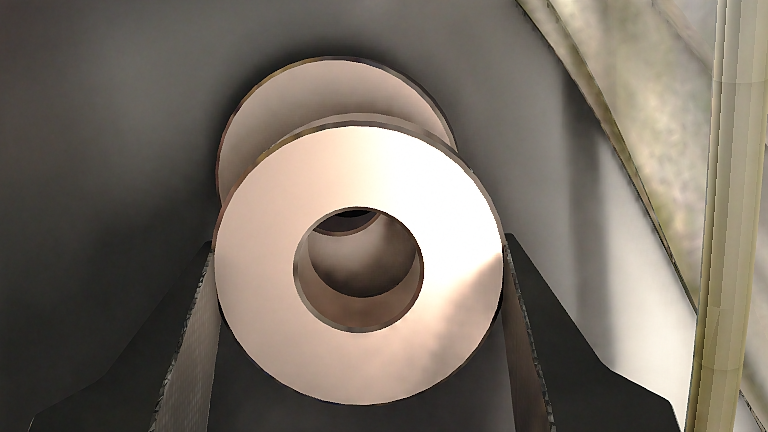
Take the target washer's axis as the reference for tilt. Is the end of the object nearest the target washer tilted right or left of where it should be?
left
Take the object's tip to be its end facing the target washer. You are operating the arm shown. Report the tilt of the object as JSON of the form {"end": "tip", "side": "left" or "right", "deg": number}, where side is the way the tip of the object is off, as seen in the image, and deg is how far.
{"end": "tip", "side": "left", "deg": 5}
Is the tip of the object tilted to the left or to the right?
The tip is tilted to the left.
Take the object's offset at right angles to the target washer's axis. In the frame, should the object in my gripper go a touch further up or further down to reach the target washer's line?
up
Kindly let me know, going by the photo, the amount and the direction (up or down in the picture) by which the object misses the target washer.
Down, 8 mm
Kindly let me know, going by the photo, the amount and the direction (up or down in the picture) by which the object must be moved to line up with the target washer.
Up, 8 mm
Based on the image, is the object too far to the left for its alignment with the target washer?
No
